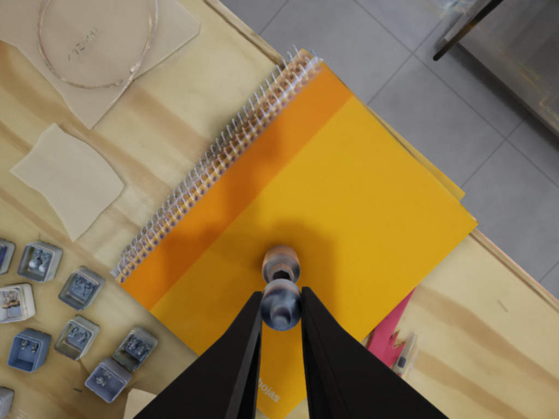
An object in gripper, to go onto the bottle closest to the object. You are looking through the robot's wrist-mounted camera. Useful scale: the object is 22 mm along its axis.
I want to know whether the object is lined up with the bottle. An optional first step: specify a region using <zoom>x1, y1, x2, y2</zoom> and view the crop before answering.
<zoom>220, 230, 330, 340</zoom>
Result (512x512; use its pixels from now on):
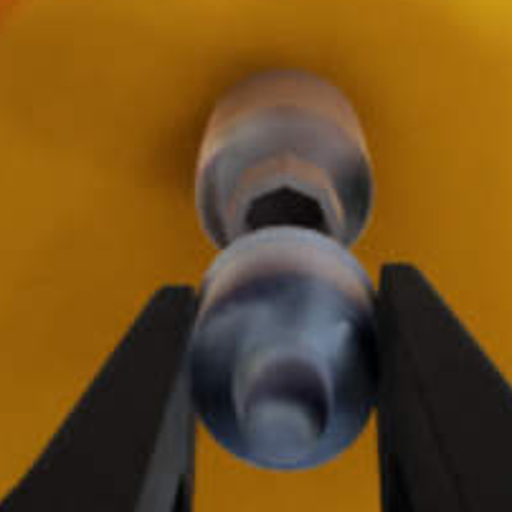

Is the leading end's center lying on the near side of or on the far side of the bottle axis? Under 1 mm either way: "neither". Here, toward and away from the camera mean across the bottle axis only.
neither

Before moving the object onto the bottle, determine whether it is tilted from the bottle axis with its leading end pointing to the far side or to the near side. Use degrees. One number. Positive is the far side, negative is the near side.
+2.7

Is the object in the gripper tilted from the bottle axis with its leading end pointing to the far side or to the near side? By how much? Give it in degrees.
Far side, 2.7°

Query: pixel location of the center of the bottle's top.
(284, 231)

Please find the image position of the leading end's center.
(288, 320)

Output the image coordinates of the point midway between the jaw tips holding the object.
(285, 332)

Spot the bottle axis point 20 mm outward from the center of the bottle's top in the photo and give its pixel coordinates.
(283, 300)

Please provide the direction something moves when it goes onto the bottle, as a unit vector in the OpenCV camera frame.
[0.01, -0.05, 1.00]

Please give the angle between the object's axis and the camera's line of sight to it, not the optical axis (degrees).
18.9°

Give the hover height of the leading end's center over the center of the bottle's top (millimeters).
23.7 mm

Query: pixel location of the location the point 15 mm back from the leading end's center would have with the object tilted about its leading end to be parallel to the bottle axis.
(287, 397)

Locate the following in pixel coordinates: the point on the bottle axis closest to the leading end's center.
(283, 316)

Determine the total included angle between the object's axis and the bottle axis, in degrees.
2.8°
